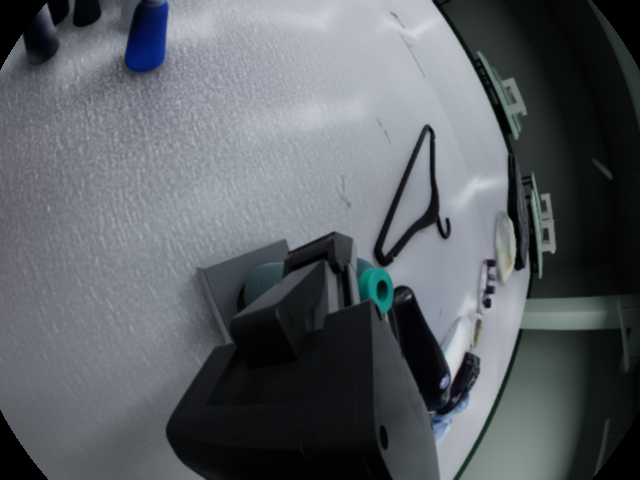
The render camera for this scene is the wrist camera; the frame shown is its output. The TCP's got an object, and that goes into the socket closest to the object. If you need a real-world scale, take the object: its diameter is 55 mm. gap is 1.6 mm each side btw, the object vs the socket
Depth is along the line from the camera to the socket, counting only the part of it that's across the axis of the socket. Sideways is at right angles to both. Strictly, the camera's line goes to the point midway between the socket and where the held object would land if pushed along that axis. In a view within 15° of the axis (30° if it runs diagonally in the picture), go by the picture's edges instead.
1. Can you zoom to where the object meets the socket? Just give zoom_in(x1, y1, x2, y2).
zoom_in(160, 140, 440, 420)
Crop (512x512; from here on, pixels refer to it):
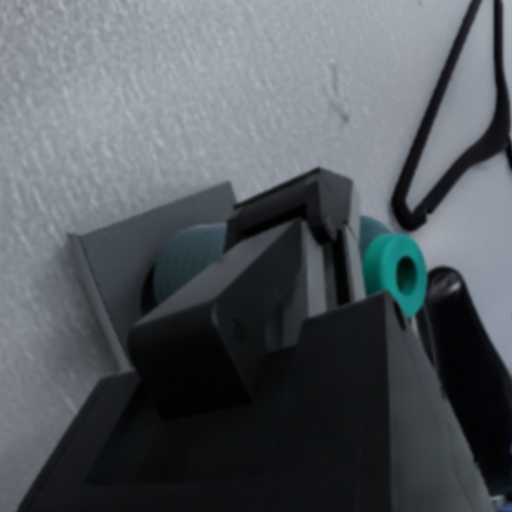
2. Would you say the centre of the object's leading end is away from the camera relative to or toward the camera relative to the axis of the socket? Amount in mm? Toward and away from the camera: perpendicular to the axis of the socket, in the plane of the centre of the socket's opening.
Toward, 4.2 mm
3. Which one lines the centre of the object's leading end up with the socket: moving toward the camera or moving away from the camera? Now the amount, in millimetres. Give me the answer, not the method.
Away, 4.2 mm
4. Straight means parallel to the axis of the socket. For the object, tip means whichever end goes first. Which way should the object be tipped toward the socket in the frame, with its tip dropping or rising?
rising
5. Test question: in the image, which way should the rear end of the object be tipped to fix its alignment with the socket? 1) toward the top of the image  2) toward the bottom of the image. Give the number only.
2
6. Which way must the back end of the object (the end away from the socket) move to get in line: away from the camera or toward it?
Toward it
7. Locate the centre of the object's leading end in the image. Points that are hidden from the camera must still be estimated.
(202, 283)
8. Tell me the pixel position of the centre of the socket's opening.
(196, 301)
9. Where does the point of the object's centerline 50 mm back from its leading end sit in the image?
(271, 282)
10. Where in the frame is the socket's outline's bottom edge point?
(181, 356)
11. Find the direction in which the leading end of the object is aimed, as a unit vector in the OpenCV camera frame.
[-0.69, 0.18, 0.70]
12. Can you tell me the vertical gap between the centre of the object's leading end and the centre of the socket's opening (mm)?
10.1 mm
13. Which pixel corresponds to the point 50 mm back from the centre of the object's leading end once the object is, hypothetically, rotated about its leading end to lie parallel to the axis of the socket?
(257, 296)
